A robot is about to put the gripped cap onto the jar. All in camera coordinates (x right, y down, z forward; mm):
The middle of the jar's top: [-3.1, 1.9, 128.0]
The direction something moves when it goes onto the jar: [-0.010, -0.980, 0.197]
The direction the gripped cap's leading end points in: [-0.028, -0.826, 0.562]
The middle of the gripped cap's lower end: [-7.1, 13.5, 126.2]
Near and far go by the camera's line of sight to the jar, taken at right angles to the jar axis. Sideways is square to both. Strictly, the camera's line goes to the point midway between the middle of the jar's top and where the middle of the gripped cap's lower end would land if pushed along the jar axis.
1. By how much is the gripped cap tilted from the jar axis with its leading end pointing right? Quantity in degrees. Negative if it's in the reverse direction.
0

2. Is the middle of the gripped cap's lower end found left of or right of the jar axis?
Left

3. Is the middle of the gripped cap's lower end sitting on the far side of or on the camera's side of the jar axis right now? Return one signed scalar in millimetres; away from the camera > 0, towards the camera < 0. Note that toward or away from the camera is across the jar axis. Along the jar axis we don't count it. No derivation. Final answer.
+1

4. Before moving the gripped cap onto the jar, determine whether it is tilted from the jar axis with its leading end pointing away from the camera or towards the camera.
Away
